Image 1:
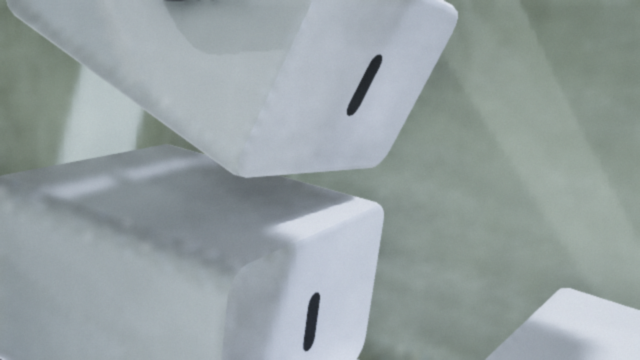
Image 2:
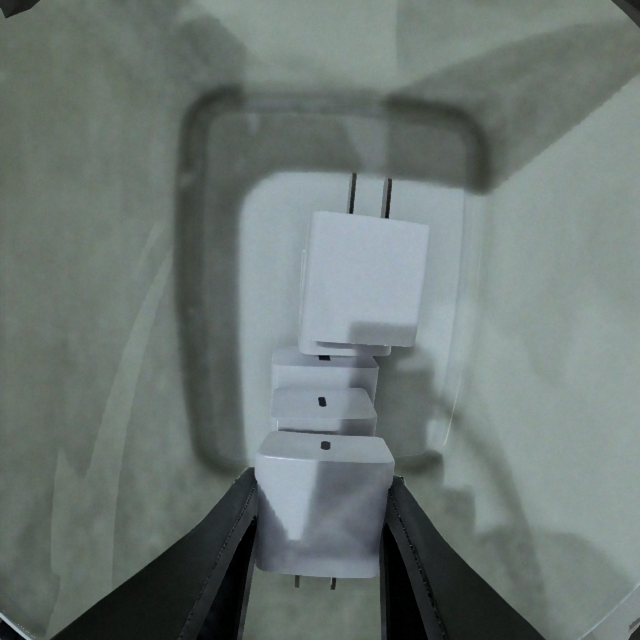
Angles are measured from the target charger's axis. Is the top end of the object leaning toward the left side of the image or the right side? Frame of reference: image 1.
Right side
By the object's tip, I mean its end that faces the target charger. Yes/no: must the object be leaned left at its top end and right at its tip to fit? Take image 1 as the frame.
yes
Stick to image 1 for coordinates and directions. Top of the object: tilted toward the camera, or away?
Toward
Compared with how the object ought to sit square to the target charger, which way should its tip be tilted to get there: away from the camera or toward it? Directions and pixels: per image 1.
Toward it
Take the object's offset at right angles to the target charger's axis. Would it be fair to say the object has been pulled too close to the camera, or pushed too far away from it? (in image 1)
pushed
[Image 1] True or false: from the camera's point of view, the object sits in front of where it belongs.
False
